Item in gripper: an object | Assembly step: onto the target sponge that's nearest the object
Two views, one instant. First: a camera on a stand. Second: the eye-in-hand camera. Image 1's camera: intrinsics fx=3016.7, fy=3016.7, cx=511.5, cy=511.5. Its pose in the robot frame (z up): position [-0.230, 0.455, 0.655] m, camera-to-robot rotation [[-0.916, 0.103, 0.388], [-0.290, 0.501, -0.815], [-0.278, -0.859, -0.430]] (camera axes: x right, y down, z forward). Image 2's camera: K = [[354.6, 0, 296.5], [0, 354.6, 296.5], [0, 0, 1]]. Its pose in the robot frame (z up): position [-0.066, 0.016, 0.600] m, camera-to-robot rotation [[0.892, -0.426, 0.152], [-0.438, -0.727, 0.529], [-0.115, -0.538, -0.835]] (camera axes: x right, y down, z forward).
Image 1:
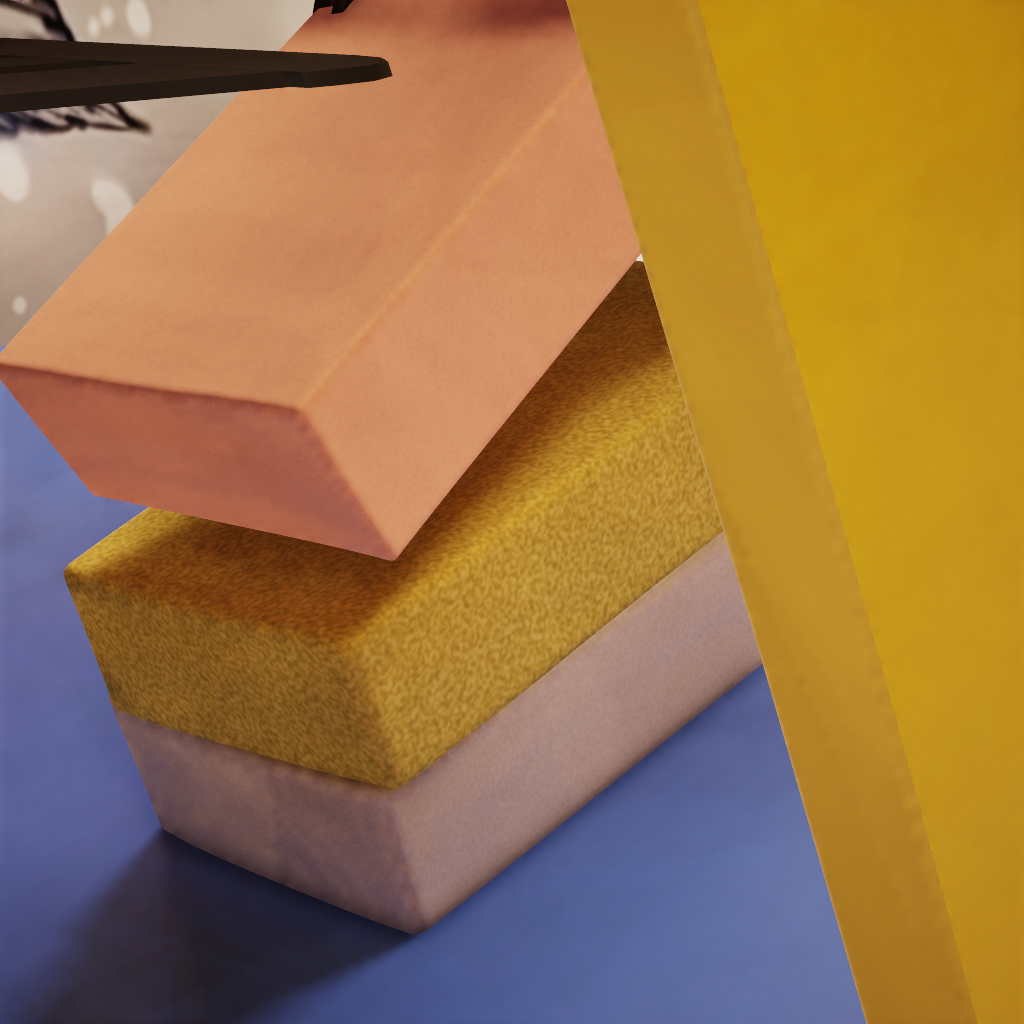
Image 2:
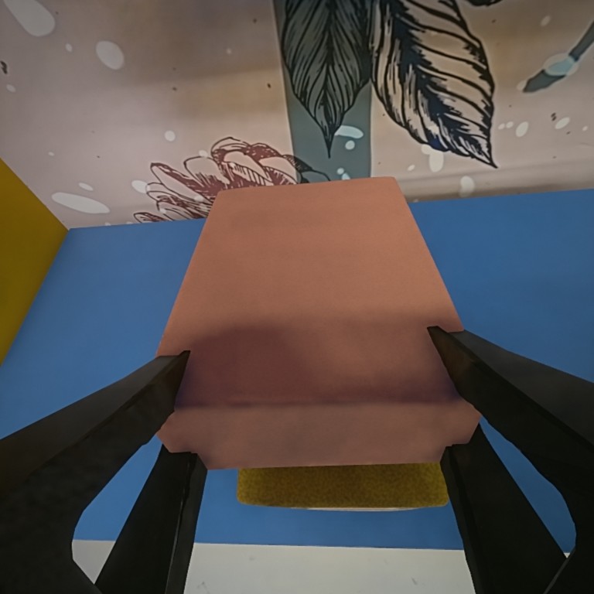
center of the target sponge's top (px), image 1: (440, 417)
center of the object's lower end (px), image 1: (429, 301)
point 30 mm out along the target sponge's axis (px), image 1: (383, 243)
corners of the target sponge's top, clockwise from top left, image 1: (43, 571), (521, 243), (823, 268), (337, 638)
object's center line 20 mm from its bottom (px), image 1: (367, 200)
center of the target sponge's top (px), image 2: (333, 345)
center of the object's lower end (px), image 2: (314, 322)
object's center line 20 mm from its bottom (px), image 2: (309, 278)
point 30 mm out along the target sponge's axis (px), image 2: (330, 307)
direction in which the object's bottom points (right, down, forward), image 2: [0.11, 0.73, 0.67]
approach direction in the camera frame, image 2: [0.11, 0.54, 0.84]
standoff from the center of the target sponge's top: 20.6 mm
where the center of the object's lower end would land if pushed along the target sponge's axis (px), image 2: (317, 346)
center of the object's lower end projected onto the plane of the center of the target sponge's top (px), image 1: (468, 421)

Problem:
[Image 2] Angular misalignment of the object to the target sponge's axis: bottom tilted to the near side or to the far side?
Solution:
near side

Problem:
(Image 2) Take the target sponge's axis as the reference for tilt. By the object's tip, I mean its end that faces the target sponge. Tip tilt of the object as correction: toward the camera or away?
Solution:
As correction, the tip should be tilted 15° away from the camera.
